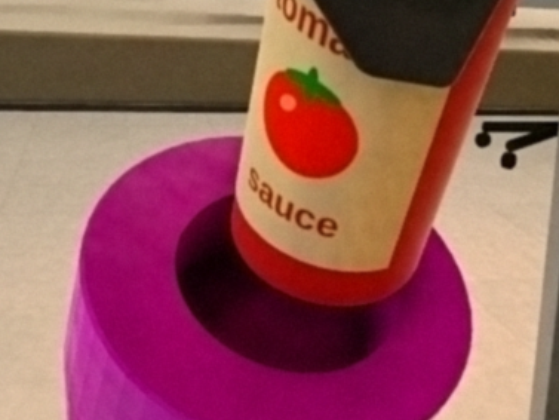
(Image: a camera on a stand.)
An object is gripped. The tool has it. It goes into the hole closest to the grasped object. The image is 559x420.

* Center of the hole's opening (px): [292, 274]
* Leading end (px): [325, 239]
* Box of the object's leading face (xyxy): [229, 177, 416, 310]
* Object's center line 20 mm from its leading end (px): [351, 145]
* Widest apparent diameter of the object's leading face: 190 px
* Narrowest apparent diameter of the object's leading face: 129 px
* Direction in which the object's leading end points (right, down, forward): [-0.28, 0.71, 0.65]
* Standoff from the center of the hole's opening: 2.3 mm
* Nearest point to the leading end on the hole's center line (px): [296, 265]
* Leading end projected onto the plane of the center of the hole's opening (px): [321, 248]
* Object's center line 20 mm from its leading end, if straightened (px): [365, 154]
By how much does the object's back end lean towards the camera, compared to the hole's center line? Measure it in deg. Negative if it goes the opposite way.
-3
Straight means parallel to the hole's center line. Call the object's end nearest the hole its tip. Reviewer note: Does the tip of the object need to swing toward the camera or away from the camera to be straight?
The tip needs to swing 3° away from the camera.
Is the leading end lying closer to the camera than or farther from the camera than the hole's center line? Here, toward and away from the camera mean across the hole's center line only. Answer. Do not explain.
Farther
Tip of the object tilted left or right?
Right
